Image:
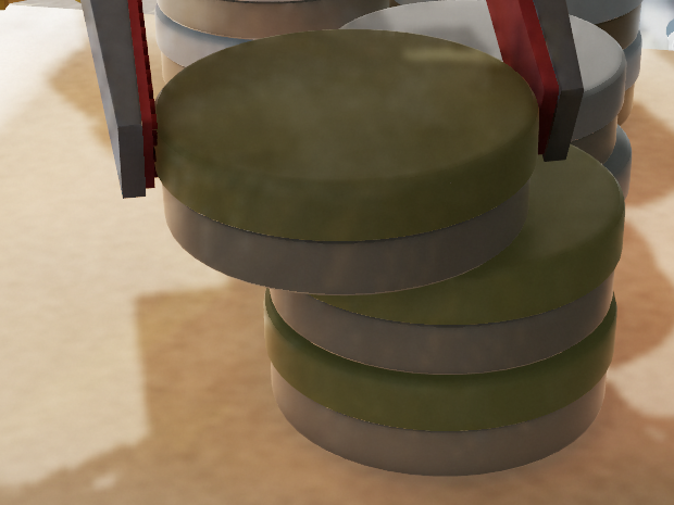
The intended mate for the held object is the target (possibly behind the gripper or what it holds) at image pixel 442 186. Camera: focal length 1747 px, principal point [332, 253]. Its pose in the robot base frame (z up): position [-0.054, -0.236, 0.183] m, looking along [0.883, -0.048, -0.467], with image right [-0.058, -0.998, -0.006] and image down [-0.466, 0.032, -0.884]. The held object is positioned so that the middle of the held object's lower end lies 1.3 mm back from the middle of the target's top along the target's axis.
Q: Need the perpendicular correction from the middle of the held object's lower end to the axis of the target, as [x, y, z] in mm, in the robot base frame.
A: [11.2, -21.5, 0.0]
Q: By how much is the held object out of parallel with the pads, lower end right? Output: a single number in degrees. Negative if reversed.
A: 0.2
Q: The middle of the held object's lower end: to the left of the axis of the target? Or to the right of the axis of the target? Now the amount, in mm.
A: 20.4 mm left
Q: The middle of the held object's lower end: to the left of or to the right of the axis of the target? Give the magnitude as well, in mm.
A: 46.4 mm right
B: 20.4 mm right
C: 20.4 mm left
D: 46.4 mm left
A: C
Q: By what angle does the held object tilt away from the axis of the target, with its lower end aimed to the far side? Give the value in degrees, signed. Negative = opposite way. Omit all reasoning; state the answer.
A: 1.3
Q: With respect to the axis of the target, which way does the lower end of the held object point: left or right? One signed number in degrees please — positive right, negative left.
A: 0.8
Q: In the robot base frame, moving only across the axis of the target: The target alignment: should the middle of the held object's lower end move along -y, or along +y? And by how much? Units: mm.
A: 21.5 mm -y
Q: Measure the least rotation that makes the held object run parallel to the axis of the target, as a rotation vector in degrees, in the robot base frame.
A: [1, 1, 0]
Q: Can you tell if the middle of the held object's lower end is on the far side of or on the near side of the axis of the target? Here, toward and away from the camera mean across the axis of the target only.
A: near side
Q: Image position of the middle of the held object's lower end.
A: [346, 207]
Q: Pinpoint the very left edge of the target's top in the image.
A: [262, 184]
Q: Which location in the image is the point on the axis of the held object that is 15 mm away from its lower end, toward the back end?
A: [345, 142]
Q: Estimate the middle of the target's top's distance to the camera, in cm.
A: 38.0 cm
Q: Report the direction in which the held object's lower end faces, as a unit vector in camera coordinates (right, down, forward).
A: [0.02, 0.87, 0.49]
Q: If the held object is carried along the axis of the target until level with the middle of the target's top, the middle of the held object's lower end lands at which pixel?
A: [346, 212]
